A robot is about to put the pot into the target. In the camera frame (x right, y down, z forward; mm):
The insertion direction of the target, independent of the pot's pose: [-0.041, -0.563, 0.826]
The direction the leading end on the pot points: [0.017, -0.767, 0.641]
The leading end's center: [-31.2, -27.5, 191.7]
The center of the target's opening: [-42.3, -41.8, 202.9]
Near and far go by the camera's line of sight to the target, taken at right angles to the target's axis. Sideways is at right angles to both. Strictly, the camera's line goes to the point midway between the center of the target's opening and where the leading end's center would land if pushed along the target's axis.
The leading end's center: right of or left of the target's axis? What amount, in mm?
12 mm right

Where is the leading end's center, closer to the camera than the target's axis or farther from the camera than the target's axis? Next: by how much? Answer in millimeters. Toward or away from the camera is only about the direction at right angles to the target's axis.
2 mm farther

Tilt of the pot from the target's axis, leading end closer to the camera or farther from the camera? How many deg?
16° closer
